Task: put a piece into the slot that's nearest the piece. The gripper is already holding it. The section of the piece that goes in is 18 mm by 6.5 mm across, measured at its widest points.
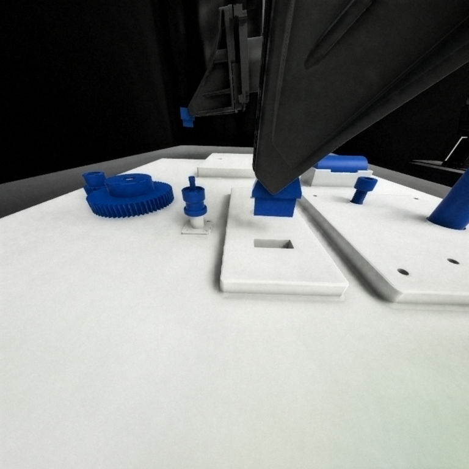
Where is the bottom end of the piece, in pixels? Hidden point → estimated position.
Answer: (272, 213)

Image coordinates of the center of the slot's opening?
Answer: (272, 243)

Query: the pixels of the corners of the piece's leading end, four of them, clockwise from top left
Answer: (254, 209), (290, 211), (292, 217), (253, 215)

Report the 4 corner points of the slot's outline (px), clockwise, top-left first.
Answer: (252, 238), (290, 239), (294, 248), (254, 247)

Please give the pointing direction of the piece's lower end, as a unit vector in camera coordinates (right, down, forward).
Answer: [0.02, 0.83, 0.56]

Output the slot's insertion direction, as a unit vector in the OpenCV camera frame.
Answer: [-0.02, 0.83, 0.56]

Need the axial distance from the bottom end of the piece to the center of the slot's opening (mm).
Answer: 13.8

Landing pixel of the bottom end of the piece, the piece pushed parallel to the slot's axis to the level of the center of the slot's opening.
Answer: (268, 236)

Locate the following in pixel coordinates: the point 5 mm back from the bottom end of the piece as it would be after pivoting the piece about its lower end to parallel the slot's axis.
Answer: (274, 203)

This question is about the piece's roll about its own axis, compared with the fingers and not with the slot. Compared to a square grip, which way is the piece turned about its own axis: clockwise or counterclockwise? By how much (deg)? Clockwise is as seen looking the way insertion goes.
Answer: 7 deg clockwise

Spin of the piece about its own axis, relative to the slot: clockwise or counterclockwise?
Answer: Clockwise

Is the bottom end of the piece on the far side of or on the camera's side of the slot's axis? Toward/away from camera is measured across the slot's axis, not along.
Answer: Far side

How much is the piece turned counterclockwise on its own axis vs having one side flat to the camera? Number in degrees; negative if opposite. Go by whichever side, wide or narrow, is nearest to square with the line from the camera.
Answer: 6
